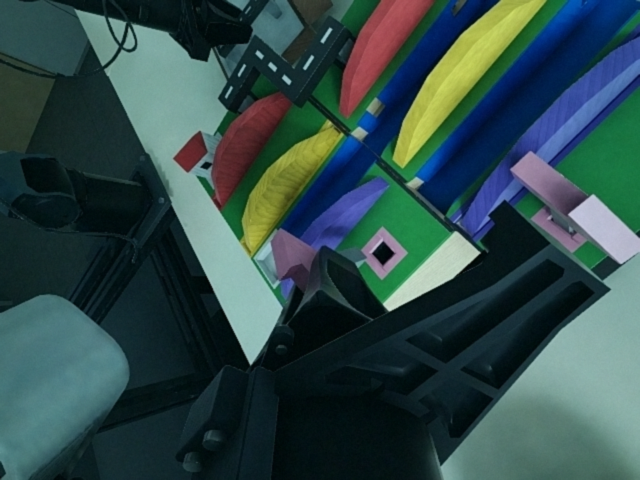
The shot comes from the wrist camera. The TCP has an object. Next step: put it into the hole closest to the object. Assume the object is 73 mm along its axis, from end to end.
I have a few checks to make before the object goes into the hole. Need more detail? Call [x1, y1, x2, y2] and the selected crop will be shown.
[310, 200, 410, 300]
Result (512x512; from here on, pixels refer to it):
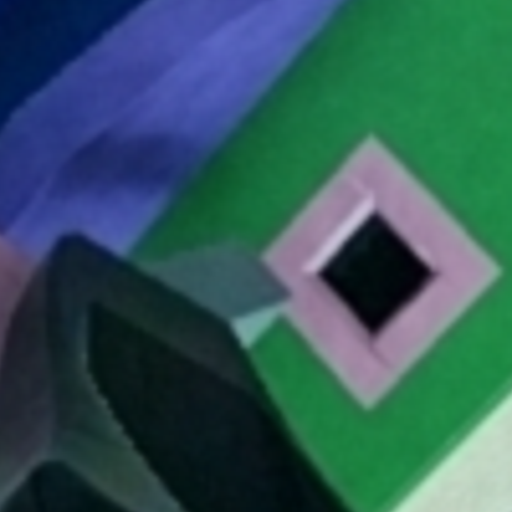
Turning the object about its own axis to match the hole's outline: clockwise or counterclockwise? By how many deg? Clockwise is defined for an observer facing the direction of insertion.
Counterclockwise, 1.5°
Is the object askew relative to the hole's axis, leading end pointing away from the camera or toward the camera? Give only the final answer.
Away
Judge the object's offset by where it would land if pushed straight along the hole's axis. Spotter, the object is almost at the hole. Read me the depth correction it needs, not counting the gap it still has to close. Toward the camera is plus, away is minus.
+8 mm
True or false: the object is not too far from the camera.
False
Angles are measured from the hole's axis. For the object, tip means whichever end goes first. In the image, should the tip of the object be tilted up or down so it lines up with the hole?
down
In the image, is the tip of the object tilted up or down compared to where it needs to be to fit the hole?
up
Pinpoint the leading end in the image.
(252, 291)
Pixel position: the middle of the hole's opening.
(369, 271)
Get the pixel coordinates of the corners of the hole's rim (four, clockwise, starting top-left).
(370, 199), (437, 271), (368, 343), (304, 271)
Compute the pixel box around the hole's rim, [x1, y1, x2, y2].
[304, 199, 437, 343]
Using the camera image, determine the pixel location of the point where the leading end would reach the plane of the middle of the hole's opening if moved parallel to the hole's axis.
(306, 296)
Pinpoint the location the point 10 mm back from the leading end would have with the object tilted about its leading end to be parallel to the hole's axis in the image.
(210, 287)
